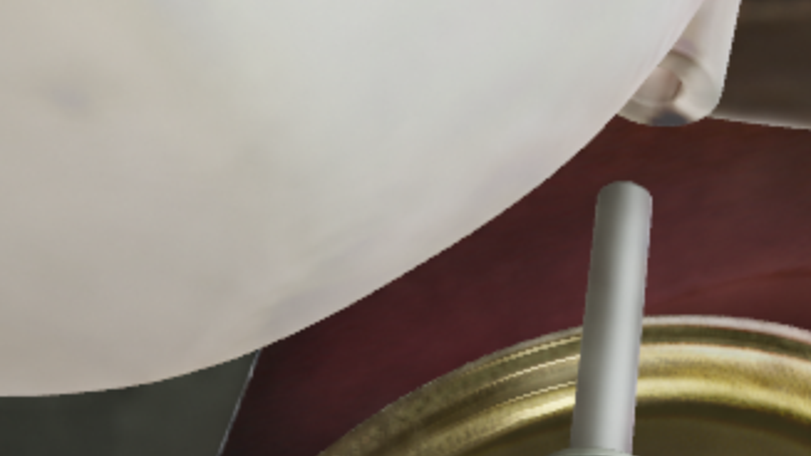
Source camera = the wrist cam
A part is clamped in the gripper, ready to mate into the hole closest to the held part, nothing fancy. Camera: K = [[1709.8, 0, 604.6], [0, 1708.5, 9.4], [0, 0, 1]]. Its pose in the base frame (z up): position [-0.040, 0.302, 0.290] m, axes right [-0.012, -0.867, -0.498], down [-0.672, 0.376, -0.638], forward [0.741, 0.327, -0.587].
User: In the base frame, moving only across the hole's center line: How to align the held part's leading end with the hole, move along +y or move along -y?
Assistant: -y
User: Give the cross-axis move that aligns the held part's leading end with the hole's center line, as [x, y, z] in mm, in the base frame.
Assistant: [-0.7, -3.0, 3.4]
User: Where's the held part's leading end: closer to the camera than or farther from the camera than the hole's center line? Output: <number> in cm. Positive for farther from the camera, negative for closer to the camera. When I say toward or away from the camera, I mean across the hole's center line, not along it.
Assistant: +0.5
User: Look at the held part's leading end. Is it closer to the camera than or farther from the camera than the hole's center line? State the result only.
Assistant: farther
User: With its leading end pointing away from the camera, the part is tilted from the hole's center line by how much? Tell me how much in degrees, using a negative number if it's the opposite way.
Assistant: +4
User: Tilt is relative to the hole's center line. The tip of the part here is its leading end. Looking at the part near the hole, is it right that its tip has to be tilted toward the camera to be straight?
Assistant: Yes
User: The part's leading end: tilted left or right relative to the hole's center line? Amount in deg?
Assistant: left, 5°
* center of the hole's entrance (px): (652, 86)
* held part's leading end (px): (625, 195)
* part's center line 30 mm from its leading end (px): (601, 442)
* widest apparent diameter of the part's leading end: 55 px
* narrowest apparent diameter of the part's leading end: 34 px
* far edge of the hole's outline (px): (648, 104)
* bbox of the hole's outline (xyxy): [623, 67, 681, 105]
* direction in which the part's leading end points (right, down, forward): [0.08, -0.71, 0.70]
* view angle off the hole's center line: 52°
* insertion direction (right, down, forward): [0.18, -0.74, 0.65]
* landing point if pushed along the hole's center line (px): (643, 110)
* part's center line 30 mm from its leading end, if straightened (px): (569, 447)
